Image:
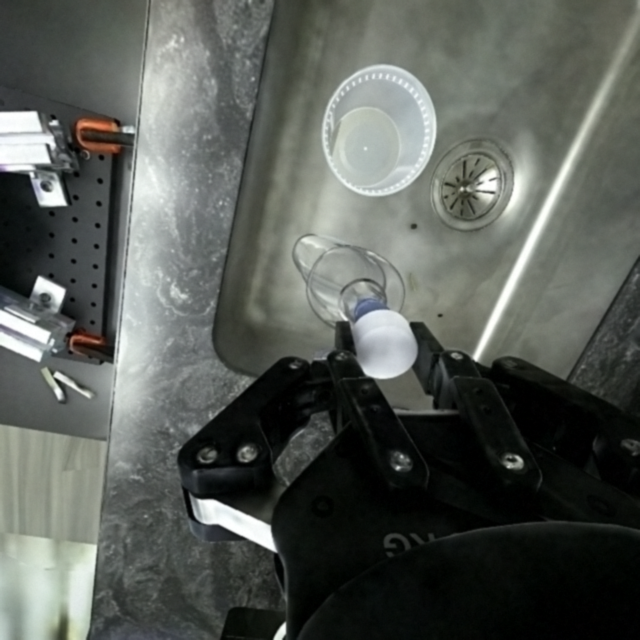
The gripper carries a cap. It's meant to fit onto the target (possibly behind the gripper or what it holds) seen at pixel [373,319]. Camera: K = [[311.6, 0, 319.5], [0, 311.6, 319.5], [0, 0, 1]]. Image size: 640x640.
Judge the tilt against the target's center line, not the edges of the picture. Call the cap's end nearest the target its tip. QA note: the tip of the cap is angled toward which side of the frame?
Right
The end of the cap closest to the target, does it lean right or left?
It leans right.
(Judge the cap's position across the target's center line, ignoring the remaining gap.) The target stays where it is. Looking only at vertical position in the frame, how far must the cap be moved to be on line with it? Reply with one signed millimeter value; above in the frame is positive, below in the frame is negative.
+8 mm
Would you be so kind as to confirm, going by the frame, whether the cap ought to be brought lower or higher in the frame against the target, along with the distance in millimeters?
Higher, 8 mm
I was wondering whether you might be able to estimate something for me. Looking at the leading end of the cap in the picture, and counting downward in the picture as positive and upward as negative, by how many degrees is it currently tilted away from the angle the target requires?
-10°
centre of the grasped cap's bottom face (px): (380,335)
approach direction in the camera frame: [-0.05, -0.32, 0.95]
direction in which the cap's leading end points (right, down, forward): [0.00, -0.49, 0.87]
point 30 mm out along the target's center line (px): (387,340)
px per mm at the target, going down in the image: 1.7
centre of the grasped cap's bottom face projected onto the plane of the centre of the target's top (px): (378,332)
